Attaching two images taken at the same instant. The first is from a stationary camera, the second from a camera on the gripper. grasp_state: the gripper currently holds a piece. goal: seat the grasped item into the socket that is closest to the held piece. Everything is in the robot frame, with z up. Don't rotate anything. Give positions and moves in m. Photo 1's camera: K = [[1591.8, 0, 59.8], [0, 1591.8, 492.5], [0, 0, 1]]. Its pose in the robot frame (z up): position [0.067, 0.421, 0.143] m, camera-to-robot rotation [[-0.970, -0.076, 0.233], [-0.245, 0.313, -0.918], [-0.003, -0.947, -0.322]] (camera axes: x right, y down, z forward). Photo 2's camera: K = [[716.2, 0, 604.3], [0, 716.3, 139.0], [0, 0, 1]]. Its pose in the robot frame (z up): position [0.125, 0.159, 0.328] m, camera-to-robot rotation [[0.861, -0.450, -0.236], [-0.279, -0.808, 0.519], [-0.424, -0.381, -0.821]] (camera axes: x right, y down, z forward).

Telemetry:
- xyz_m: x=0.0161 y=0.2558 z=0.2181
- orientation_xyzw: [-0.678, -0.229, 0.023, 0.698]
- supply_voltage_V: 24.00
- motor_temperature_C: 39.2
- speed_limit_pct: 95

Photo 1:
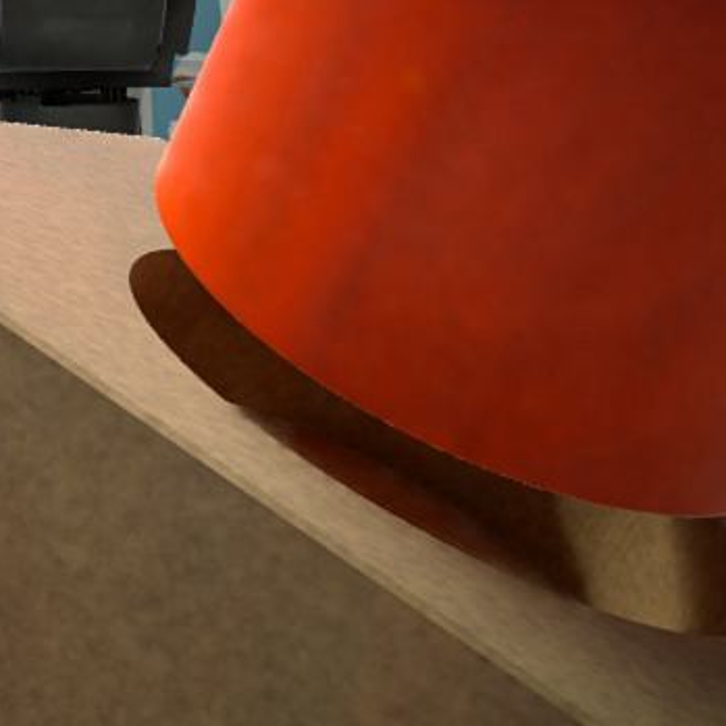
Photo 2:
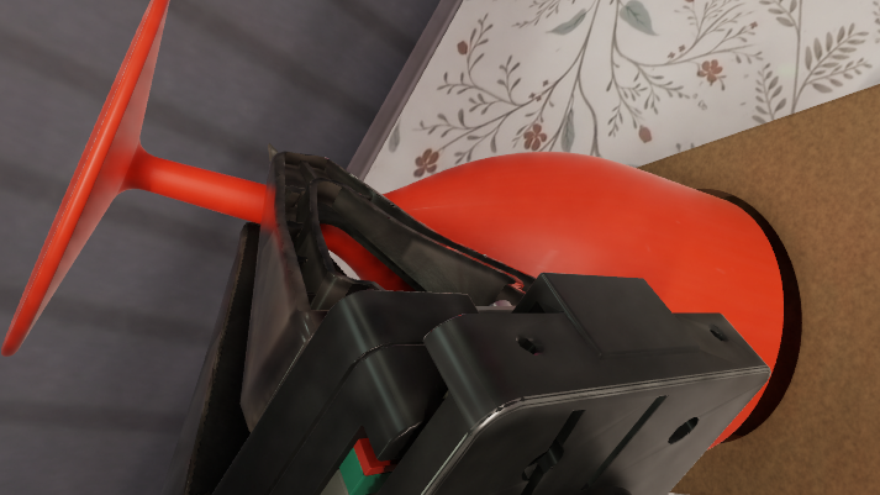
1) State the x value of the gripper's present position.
0.0161
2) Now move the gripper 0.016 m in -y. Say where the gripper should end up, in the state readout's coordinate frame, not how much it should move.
x=0.0161 y=0.2398 z=0.2181
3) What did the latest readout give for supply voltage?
24.00 V
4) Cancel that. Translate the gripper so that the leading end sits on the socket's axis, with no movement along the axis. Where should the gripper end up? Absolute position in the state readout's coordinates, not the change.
x=0.0125 y=0.2603 z=0.2164
